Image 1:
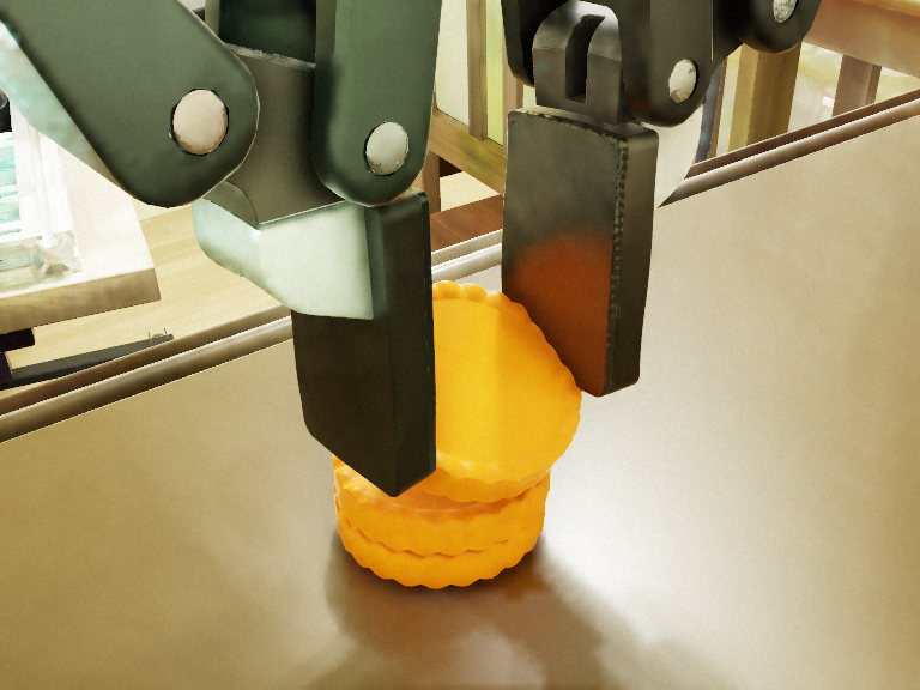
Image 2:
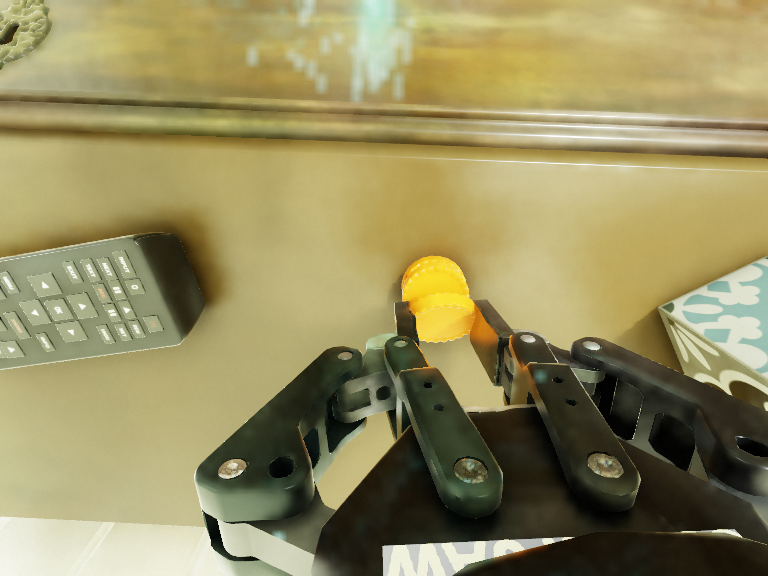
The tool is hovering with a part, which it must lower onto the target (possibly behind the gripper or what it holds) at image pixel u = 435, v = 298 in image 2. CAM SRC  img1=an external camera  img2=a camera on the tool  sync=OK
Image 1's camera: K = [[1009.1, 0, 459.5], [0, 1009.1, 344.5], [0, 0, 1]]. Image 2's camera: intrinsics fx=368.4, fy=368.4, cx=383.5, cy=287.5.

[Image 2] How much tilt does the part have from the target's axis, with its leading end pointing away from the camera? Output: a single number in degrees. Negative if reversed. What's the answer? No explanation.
-29
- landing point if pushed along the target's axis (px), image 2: [438, 303]
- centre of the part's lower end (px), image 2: [440, 312]
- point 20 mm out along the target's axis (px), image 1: [435, 330]
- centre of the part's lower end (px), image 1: [458, 399]
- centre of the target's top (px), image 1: [441, 446]
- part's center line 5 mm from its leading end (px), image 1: [470, 381]
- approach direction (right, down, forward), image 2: [0.03, -0.40, 0.92]
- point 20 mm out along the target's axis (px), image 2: [440, 317]
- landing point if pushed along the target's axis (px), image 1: [460, 452]
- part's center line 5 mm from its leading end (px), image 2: [441, 322]

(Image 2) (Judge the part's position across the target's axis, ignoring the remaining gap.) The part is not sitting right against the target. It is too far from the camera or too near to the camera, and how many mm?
Too far from the camera, by 3.2 mm.
